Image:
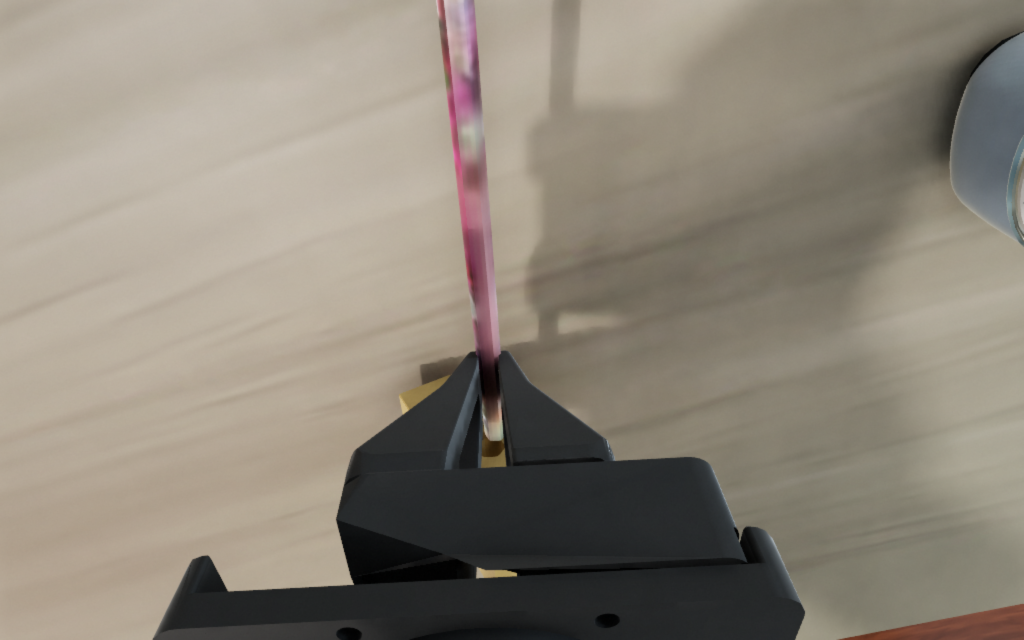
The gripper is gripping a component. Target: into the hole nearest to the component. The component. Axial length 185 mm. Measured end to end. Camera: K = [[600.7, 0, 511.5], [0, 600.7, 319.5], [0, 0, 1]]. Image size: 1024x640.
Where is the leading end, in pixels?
(495, 433)
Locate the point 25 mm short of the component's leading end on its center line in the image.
(491, 384)
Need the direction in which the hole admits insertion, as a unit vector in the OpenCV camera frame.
[0.05, 0.83, 0.56]
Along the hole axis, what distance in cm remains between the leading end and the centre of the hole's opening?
0.30 cm
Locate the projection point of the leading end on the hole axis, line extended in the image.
(490, 441)
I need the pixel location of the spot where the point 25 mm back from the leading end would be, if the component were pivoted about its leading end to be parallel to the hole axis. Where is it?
(490, 378)
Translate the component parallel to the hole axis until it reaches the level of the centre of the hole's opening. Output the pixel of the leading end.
(496, 440)
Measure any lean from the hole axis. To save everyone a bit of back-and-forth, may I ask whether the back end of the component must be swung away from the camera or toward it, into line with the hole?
Away
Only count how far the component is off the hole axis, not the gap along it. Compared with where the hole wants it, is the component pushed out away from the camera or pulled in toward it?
Pushed out
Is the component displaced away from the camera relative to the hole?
Yes
